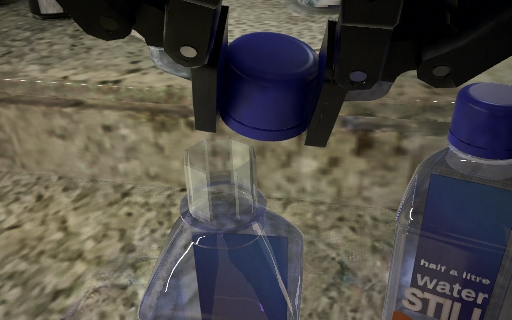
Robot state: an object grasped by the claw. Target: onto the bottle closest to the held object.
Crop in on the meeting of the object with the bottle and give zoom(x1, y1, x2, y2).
zoom(140, 0, 380, 240)
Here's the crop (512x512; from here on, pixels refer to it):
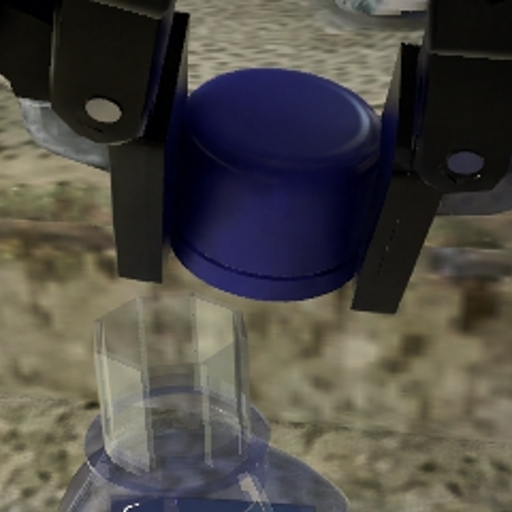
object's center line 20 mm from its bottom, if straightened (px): [264, 114]
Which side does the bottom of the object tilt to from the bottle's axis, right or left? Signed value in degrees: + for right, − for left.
-7
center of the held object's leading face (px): [266, 236]
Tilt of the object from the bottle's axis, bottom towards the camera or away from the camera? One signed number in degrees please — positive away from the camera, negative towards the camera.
13
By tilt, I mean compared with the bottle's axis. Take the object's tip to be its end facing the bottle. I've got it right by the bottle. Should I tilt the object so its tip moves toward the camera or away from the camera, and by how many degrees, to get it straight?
Tip toward the camera, 13°
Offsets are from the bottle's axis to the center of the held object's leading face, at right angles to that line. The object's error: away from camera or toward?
Away from the camera.
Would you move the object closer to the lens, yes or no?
Yes
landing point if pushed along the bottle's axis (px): [267, 312]
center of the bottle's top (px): [169, 329]
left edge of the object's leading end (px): [167, 230]
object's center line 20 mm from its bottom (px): [283, 127]
